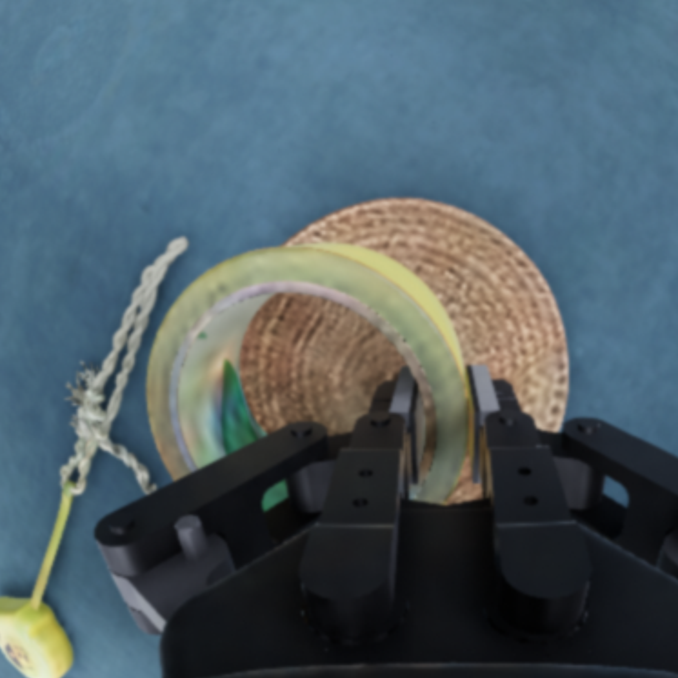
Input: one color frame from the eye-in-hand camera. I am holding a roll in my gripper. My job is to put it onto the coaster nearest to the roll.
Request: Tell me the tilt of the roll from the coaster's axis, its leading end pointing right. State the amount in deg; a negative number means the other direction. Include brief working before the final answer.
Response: Leading end at (330, 376)
30 mm back along its center line: (310, 403)
If it were straight, that would be at (308, 390)
The difference has a component of 1.7 px right
At about 2.96 px/mm, that's 1.7 / 2.96 = 0.6 mm
Its back end leans asin(0.6 / 30) = 1° that way, so its leading end points left
Answer: -1
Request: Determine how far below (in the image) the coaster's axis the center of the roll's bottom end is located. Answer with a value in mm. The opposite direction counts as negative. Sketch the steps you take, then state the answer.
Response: Leading end at (330, 376), coaster at (392, 375)
Gap along the axis ≈ 29.6 mm
Pushed straight on, it lands at (347, 367)
Its miss has a component of 8.1 px up in the image
Scale that way ≈ 2.27 px/mm
Offset = 8.1 / 2.27 = 3.6 mm
Answer: -3.6
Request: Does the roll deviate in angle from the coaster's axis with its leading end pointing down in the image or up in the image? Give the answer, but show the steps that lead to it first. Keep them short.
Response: Leading end at (330, 376)
30 mm back along its center line: (310, 403)
If it were straight, that would be at (308, 390)
The difference has a component of 13.1 px down in the image
At about 3.05 px/mm, that's 13.1 / 3.05 = 4.3 mm
Its back end leans asin(4.3 / 30) = 8° that way, so its leading end points up in the image
Answer: up
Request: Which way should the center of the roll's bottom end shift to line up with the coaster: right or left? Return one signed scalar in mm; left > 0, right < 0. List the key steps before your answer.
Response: Leading end at (330, 376), coaster at (392, 375)
Gap along the axis ≈ 29.6 mm
Pushed straight on, it lands at (347, 367)
Its miss has a component of 44.6 px left
Scale that way ≈ 2.26 px/mm
Offset = 44.6 / 2.26 = 19.7 mm
Answer: -19.7
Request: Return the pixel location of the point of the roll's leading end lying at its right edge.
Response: (464, 377)
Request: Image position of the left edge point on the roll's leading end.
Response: (212, 373)
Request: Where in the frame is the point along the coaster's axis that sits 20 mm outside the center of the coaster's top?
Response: (385, 383)
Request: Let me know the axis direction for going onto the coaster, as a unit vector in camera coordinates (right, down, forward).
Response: [0.06, -0.02, 1.00]
